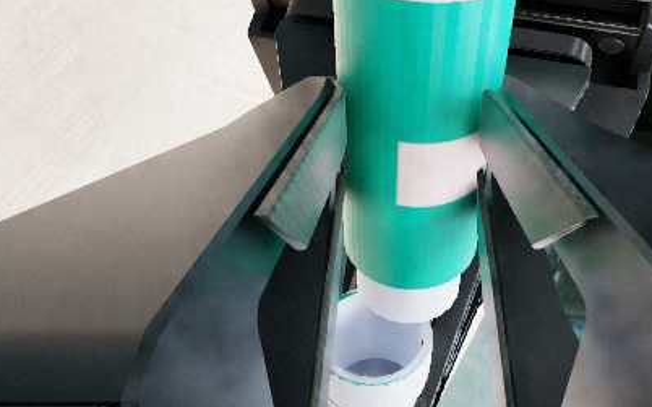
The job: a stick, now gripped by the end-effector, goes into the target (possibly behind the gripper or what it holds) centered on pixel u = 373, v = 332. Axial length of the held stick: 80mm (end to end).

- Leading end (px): (408, 281)
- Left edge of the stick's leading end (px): (356, 280)
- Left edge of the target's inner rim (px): (321, 331)
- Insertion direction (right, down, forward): [-0.05, 0.68, 0.73]
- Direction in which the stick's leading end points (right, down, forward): [-0.06, 0.70, 0.72]
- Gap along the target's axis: 14.8 mm
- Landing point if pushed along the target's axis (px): (406, 324)
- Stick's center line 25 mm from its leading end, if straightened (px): (412, 189)
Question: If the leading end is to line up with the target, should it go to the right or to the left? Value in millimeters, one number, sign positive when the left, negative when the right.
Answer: 6.8
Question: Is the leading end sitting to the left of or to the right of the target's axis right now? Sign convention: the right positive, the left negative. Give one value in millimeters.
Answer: 6.8
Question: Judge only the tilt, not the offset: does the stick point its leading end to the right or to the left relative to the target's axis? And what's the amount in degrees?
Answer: 0 degrees
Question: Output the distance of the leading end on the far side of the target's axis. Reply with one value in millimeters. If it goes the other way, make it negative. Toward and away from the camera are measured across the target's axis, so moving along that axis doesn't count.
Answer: 2.0
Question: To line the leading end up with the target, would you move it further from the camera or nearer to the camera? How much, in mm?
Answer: Nearer, 2.0 mm
